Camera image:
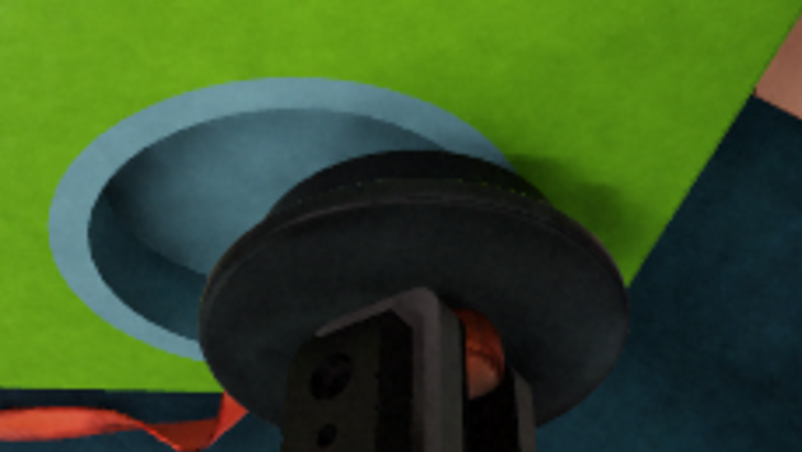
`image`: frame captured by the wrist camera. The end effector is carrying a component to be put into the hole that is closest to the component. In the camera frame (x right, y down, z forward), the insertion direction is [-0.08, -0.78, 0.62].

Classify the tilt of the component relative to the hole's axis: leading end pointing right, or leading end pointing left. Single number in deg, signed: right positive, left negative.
+3
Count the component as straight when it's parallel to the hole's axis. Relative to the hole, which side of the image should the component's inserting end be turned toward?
Left
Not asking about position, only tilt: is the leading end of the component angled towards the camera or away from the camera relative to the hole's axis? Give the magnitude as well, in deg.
Away, 5°
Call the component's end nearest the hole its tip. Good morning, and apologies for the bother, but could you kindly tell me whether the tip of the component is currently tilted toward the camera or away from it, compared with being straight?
Away
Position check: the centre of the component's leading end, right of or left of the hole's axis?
Right
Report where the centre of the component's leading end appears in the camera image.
(411, 263)
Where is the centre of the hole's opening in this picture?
(295, 250)
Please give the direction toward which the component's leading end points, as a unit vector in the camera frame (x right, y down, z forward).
[-0.03, -0.72, 0.69]
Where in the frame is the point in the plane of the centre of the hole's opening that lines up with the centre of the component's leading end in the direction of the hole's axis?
(408, 241)
